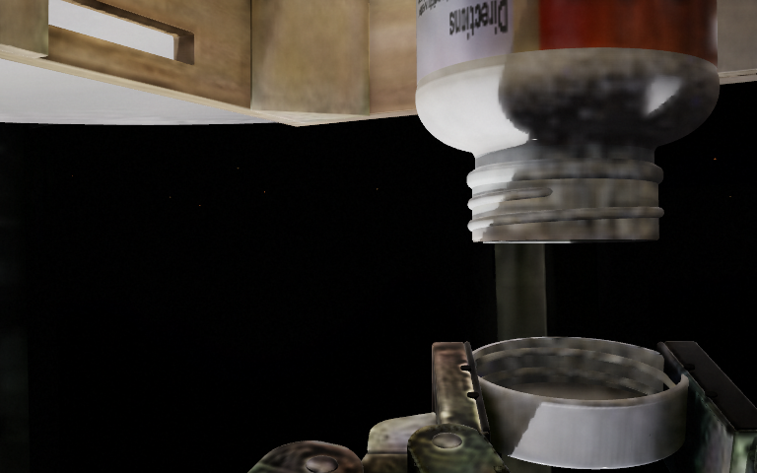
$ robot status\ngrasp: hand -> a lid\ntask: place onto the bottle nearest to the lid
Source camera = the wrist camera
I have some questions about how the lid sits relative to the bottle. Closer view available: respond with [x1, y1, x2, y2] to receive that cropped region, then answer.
[370, 133, 710, 473]
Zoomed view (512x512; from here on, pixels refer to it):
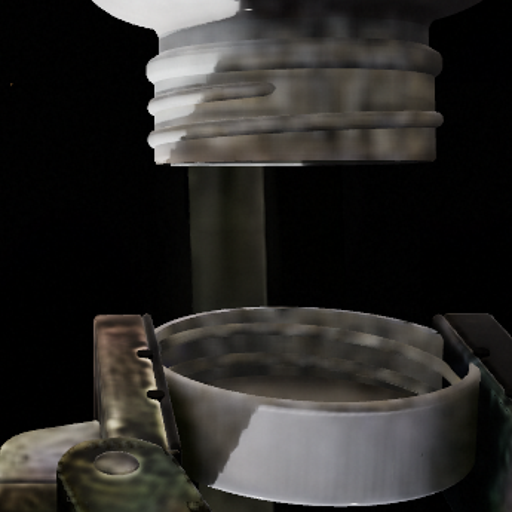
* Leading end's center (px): [306, 349]
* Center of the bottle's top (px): [292, 163]
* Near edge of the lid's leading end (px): [306, 404]
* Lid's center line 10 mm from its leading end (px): [304, 428]
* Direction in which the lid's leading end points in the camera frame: [-0.01, -0.99, -0.15]
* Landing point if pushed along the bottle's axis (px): [304, 161]
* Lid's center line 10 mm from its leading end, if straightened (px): [307, 432]

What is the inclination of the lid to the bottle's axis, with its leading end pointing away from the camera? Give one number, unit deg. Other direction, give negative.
-10

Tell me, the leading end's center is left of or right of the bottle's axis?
Right

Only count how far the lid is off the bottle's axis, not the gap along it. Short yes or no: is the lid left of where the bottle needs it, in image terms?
No
